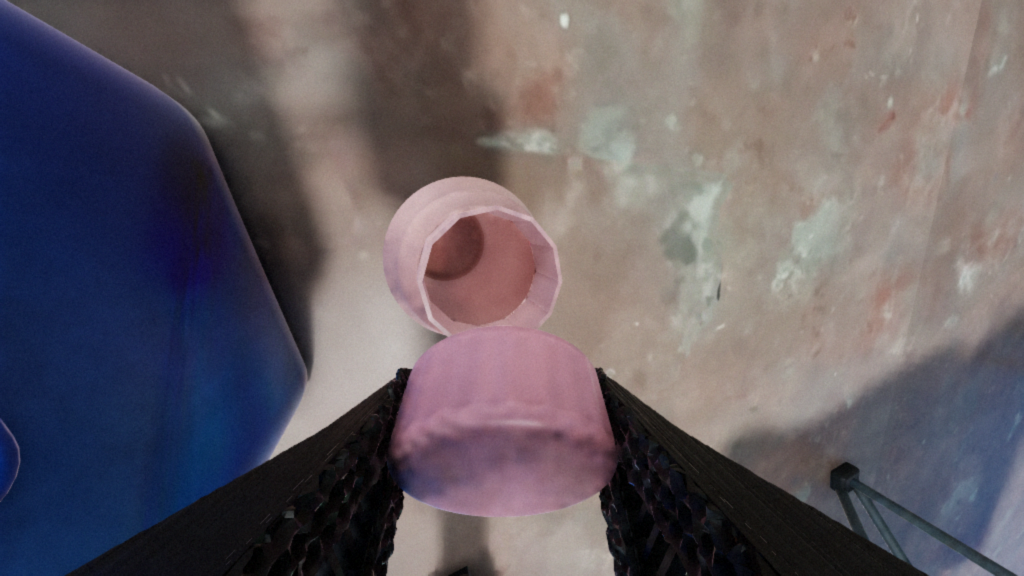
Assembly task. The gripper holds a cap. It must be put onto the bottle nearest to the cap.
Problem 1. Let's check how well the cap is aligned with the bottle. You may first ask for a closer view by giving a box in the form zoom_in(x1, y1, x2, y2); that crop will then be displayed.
zoom_in(290, 46, 820, 576)
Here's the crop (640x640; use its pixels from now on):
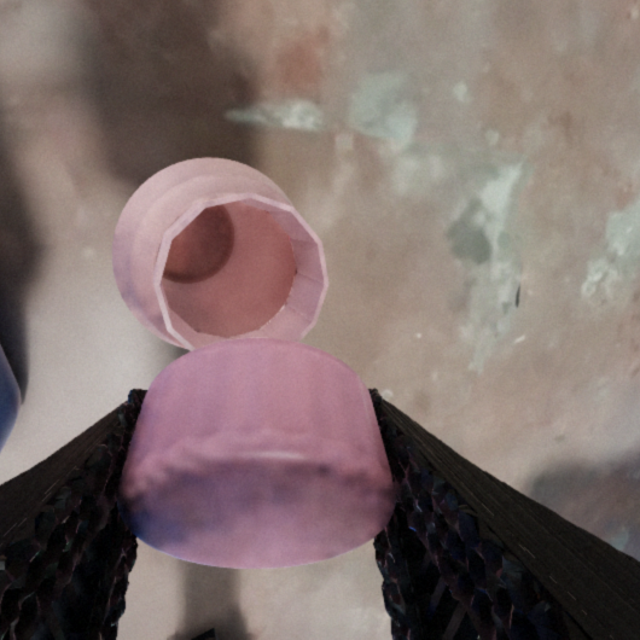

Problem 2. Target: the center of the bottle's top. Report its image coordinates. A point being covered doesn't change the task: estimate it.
(247, 284)

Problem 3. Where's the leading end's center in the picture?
(258, 410)

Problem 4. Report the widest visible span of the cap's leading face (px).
218 px

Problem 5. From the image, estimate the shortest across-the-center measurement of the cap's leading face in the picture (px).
132 px

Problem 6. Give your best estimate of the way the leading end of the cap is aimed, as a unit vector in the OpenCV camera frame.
[-0.01, -0.61, 0.79]

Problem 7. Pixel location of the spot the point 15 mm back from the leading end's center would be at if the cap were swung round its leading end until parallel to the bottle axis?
(277, 445)

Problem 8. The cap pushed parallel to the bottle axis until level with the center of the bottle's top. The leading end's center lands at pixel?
(244, 382)

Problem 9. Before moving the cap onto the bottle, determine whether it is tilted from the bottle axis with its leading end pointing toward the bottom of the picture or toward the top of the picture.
Up

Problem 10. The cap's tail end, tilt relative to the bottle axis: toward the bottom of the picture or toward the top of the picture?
Down

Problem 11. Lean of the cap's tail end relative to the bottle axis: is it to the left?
Yes

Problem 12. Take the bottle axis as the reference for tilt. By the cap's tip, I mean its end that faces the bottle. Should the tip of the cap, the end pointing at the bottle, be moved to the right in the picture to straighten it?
No

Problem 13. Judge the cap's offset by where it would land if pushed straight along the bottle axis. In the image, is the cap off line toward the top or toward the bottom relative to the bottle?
Toward the bottom
